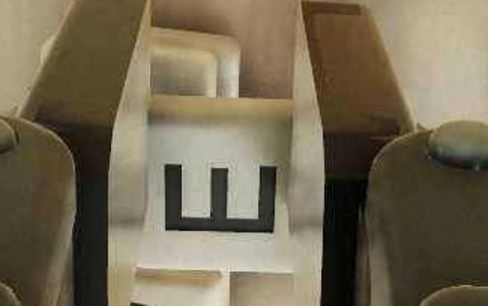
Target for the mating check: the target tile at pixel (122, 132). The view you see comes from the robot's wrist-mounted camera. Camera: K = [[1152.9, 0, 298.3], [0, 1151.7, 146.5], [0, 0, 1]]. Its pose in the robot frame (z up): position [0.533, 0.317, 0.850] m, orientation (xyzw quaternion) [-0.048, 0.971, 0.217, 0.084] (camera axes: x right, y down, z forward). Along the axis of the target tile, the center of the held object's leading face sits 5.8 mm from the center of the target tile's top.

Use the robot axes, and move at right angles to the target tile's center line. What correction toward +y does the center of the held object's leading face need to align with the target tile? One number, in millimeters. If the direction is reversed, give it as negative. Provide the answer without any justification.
-0.6

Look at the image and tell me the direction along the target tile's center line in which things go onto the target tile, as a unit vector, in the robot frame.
[0.00, 0.00, -1.00]

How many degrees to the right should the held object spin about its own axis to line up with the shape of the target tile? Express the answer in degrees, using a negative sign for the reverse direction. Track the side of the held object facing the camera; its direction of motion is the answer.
0

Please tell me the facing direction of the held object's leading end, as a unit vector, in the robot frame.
[0.21, -0.09, -0.97]

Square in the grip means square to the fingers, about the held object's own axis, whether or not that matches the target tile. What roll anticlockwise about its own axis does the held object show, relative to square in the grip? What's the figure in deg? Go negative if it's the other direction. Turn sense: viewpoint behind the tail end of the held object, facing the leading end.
1

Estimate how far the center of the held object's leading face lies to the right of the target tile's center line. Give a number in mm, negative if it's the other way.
12.9

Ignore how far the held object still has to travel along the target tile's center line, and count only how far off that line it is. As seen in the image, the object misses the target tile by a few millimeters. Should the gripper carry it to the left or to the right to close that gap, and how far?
To the left, 12.9 mm

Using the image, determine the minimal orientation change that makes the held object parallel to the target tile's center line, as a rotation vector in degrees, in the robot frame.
[5, 12, 0]

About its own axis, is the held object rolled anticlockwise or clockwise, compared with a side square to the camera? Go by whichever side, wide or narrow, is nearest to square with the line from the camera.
anticlockwise

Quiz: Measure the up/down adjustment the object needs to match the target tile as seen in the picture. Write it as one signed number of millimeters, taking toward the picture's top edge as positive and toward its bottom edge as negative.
+1.3 mm

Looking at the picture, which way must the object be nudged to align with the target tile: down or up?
Up

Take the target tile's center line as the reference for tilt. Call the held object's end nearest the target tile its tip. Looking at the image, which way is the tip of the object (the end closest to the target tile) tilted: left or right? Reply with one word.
left

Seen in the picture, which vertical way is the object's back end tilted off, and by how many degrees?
Down, 6°

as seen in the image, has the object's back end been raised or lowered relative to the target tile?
it's been lowered.
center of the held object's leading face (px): (223, 176)
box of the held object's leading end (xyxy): [129, 92, 319, 253]
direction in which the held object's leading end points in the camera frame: [-0.02, -0.51, 0.86]
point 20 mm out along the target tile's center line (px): (54, 218)
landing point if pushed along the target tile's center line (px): (236, 152)
